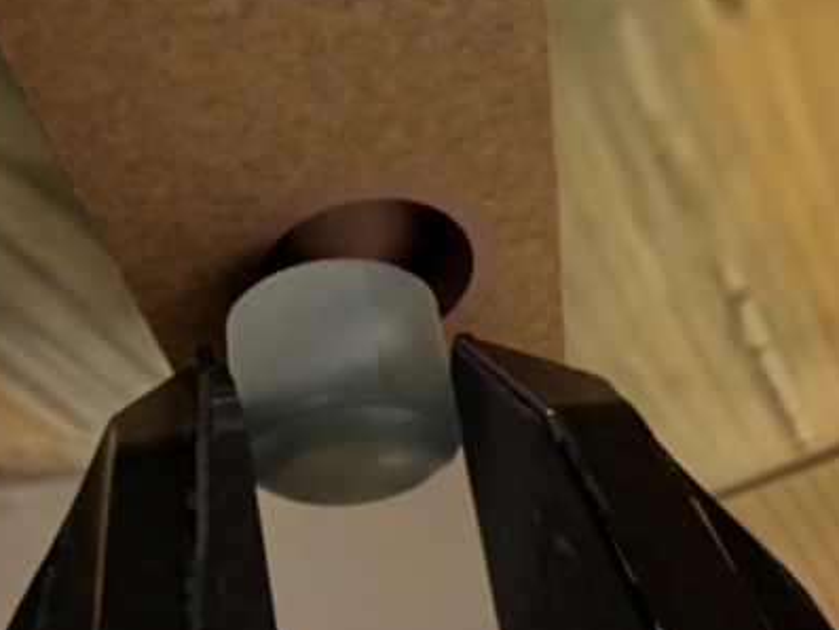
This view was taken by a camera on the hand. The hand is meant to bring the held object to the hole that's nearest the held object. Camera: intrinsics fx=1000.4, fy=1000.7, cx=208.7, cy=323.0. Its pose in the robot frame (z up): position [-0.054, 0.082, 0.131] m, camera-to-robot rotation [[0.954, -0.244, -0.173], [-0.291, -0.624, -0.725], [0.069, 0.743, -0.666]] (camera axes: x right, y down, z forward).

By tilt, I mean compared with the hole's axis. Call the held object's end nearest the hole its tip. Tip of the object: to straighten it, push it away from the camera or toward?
Away
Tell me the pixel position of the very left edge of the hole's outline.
[256, 305]
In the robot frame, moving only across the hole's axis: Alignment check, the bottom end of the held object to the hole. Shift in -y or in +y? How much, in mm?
0.1 mm -y
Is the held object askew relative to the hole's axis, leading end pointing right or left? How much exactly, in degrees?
4° right
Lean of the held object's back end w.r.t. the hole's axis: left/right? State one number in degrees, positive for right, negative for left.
-4
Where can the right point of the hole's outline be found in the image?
[474, 257]
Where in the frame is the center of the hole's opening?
[363, 281]
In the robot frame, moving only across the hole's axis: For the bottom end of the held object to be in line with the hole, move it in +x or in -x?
+x
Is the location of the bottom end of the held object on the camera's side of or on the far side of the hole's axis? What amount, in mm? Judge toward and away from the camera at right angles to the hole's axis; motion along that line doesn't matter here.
0.1 mm to the far side
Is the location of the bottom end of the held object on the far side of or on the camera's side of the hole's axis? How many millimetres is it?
0.1 mm to the far side
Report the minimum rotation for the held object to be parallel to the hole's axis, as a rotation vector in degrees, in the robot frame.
[-8, 4, 0]
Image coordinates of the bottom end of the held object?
[330, 318]
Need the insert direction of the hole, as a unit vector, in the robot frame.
[0.00, 0.00, -1.00]
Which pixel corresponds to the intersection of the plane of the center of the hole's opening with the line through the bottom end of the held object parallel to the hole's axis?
[325, 291]
